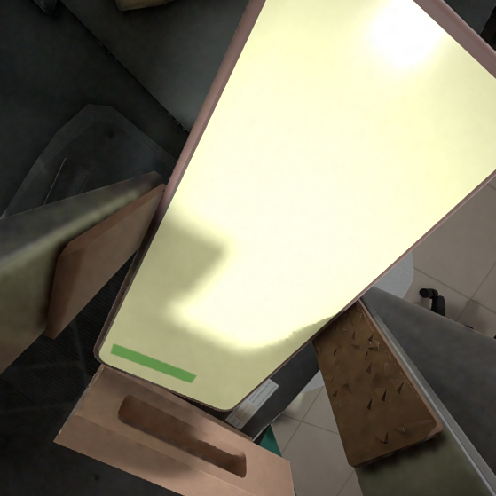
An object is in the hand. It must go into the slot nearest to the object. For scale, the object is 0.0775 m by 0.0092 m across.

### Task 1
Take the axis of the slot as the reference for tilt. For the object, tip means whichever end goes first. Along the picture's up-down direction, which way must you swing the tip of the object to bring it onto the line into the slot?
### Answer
Upward
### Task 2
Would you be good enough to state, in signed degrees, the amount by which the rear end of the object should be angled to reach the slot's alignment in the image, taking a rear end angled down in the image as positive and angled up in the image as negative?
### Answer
+5°
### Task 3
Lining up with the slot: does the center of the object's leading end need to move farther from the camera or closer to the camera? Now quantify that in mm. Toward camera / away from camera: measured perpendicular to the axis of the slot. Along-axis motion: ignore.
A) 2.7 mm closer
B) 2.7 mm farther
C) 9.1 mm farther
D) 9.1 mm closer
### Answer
C
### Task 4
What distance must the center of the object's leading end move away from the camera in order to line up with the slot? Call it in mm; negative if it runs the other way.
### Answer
9.1
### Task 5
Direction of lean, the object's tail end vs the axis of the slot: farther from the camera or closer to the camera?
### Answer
closer
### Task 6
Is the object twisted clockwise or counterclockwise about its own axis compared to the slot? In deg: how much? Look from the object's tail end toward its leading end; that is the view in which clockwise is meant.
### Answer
1° counterclockwise
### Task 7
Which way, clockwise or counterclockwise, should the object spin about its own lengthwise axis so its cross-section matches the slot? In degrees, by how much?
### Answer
1° clockwise
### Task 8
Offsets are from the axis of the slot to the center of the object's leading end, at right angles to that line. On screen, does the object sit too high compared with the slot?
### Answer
Yes
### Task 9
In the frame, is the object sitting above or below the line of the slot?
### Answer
Above
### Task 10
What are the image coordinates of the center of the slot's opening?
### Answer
(188, 437)
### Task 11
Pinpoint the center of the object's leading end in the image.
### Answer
(164, 382)
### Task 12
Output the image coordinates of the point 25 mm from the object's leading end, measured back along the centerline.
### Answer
(185, 355)
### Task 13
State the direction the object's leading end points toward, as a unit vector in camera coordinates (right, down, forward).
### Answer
[-0.50, 0.74, 0.45]
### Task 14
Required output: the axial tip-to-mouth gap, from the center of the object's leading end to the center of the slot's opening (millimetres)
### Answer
17.5
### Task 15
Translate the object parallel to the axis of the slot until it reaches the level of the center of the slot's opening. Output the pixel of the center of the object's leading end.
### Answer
(147, 398)
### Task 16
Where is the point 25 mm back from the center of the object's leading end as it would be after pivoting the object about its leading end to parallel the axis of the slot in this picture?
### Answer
(191, 356)
